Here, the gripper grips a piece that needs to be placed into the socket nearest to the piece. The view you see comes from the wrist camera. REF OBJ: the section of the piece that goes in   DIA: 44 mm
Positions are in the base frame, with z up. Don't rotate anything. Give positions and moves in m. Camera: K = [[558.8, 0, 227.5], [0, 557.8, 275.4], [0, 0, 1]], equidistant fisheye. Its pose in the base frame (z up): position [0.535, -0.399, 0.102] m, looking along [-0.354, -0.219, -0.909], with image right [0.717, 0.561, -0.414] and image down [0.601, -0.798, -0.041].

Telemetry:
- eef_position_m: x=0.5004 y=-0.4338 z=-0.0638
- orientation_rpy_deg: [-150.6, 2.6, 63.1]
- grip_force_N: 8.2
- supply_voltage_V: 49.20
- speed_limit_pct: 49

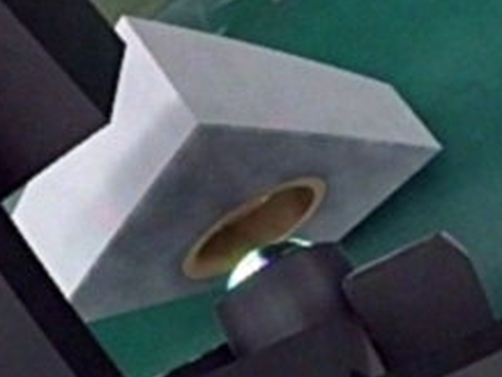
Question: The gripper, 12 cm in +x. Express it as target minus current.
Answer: x=0.1200 y=0.0000 z=0.0000

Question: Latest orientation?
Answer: [-150.6, 2.6, 63.1]
